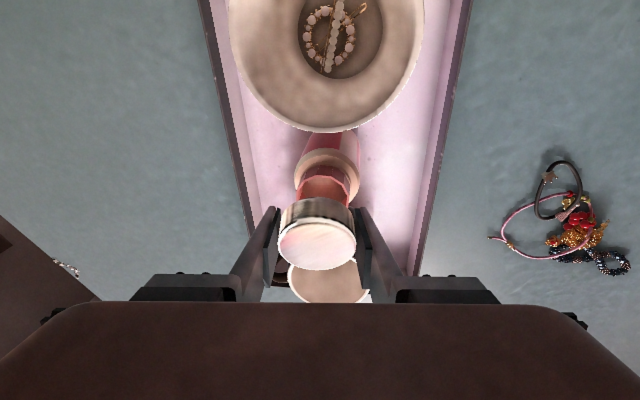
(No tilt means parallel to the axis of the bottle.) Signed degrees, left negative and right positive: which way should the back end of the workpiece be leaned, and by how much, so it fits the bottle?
-8.7°

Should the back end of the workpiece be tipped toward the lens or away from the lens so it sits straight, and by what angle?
Toward the lens, 10.8°

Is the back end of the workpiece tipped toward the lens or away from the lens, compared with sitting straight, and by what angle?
Away from the lens, 10.8°
